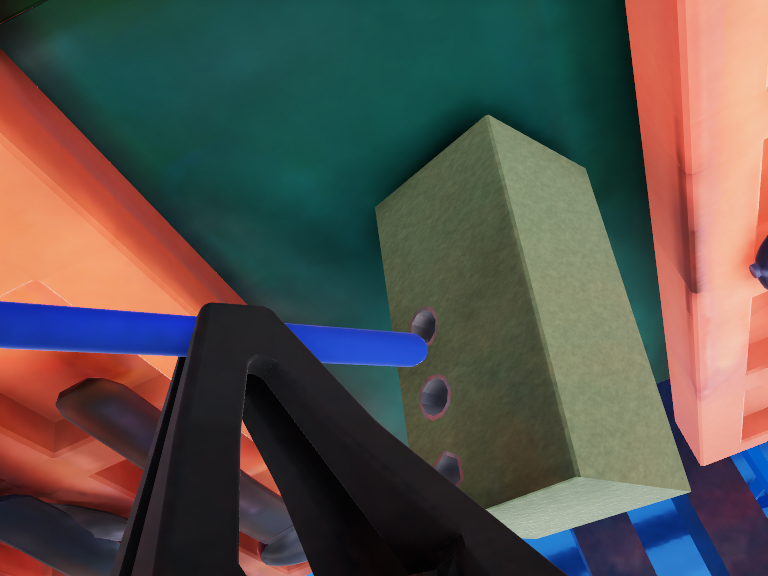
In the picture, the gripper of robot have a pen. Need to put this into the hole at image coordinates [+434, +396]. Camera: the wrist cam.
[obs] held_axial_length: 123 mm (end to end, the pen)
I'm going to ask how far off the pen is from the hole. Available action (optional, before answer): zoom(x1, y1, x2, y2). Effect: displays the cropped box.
zoom(310, 270, 530, 490)
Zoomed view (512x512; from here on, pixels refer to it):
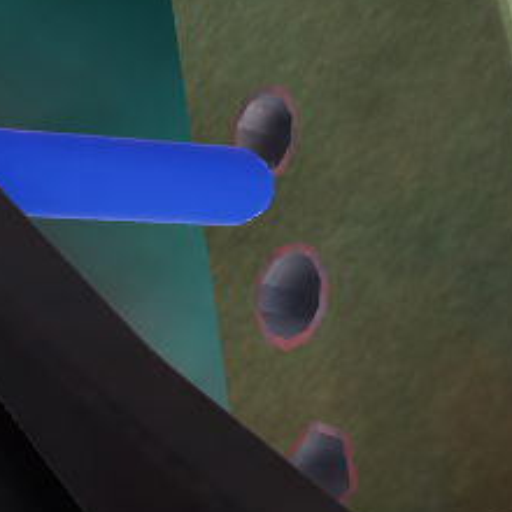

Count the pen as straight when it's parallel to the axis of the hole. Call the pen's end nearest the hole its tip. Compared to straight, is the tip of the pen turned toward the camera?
Yes

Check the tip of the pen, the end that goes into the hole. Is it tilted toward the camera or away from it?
Toward the camera

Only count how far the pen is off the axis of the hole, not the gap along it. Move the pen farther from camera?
Yes

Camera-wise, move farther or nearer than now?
Farther

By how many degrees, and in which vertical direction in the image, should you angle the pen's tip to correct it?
8° down

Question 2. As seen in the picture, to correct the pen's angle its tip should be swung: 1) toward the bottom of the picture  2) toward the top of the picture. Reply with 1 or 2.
1
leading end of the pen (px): (256, 187)
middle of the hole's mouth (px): (289, 295)
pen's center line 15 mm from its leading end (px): (130, 179)
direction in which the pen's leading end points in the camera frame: [0.82, 0.10, 0.56]
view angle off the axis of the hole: 47°
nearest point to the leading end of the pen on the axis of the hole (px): (200, 277)
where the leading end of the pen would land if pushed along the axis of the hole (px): (345, 209)
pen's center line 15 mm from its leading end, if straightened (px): (139, 157)
